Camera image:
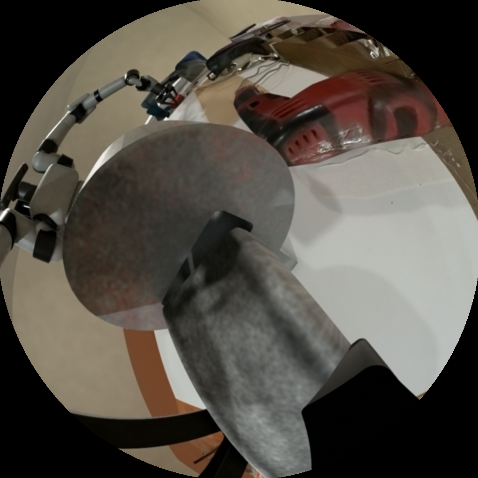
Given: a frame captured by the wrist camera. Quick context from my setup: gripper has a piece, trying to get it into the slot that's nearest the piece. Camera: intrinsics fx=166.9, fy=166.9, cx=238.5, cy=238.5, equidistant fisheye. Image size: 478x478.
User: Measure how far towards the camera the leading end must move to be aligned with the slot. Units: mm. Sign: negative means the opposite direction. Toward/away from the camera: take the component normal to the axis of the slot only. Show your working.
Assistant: Leading end at (208, 276), slot at (204, 268)
Gap along the axis ≈ 4.2 mm
Pushed straight in, it lands at (203, 268)
Its miss has a component of 0.6 px nearer to the camera
Scale that way ≈ 1.43 px/mm
Offset = 0.6 / 1.43 = 0.4 mm
=> -0.4
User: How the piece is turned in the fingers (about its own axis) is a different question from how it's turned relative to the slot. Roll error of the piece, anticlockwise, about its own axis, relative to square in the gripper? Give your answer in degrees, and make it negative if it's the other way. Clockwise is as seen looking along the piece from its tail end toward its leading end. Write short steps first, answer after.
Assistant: Across its leading end, its midline runs from (177, 307) to (249, 232)
Square in the fingers, that would run from (182, 307) to (245, 230)
So it's rolled about 7° clockwise
=> -7
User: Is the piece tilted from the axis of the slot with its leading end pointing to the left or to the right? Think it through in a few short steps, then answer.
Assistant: Leading end at (208, 276)
50 mm back along its center line: (284, 396)
If it were straight, that would be at (295, 389)
The difference has a component of 13.5 px to the left
At about 3.37 px/mm, that's 13.5 / 3.37 = 4.0 mm
Its tail end leans asin(4.0 / 50) = 5° that way, so its leading end points to the right
=> right
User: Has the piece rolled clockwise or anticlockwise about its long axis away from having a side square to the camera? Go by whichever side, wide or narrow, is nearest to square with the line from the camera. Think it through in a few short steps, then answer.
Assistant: Across its leading end, its midline runs from (177, 307) to (249, 232)
Square to the camera, that would run from (157, 301) to (258, 249)
So it's rolled about 34° anticlockwise
=> anticlockwise
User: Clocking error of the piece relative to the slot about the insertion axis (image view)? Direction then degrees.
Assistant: CW 7 deg
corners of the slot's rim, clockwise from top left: (217, 207), (255, 224), (198, 302), (159, 306)
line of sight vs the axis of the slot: 56°
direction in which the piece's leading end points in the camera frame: [-0.50, -0.64, 0.59]
